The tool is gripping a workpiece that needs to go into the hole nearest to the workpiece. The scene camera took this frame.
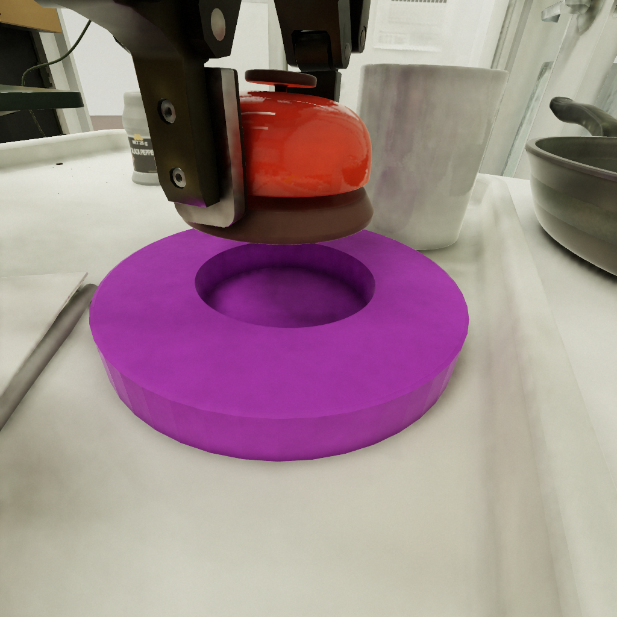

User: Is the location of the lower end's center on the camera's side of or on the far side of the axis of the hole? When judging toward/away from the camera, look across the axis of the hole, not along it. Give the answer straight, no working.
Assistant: far side

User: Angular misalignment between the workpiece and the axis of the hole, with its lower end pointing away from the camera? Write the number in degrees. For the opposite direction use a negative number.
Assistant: -1

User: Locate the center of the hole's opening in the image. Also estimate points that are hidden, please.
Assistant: x=286, y=275

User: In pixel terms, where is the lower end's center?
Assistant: x=278, y=211

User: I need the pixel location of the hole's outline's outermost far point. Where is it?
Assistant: x=286, y=240

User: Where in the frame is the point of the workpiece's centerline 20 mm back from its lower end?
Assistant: x=278, y=155

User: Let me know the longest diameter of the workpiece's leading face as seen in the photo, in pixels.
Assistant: 191

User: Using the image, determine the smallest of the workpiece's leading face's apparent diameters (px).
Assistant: 59

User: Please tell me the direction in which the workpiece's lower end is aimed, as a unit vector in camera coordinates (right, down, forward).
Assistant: [-0.04, 0.84, 0.54]

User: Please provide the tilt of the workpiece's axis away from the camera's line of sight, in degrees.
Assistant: 73

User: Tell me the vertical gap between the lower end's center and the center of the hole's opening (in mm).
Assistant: 25.1

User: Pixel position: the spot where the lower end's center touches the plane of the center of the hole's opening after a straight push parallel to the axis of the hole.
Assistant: x=278, y=269
